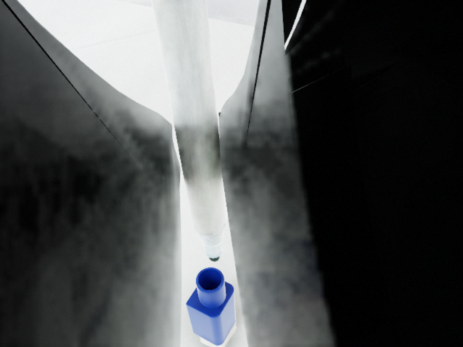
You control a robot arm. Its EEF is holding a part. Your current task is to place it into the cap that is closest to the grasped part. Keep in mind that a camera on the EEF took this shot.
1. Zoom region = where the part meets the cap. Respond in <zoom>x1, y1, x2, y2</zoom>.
<zoom>170, 190, 300, 320</zoom>
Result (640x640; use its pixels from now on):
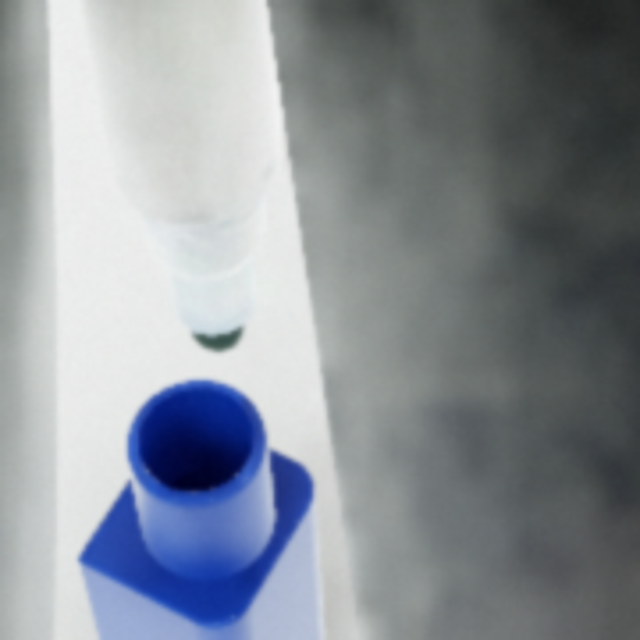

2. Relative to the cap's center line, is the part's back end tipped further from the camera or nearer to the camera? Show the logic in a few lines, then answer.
If it were straight, the part would be seen about 33° from end-on
It's seen about 38° from end-on
Its back end leans 38 - 33 = 5° further from the camera, so its leading end points nearer to the camera
So: Further

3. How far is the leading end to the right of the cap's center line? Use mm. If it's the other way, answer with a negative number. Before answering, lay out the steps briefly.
Leading end at [220, 340], cap at [196, 438]
Gap along the axis ≈ 13.5 mm
Pushed straight in, it lands at [235, 457]
Its miss has a component of 36.3 px to the right
Scale that way ≈ 15.78 px/mm
Offset = 36.3 / 15.78 = 2.3 mm
So: 2.3

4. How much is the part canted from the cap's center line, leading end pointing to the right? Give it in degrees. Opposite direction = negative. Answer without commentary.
0

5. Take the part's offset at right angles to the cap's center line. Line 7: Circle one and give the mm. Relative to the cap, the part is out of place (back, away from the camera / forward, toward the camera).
Forward, toward the camera, 1.8 mm
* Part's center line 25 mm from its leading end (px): [178, 36]
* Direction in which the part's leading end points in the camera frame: [0.06, 0.75, 0.66]
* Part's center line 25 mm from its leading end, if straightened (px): [185, 65]
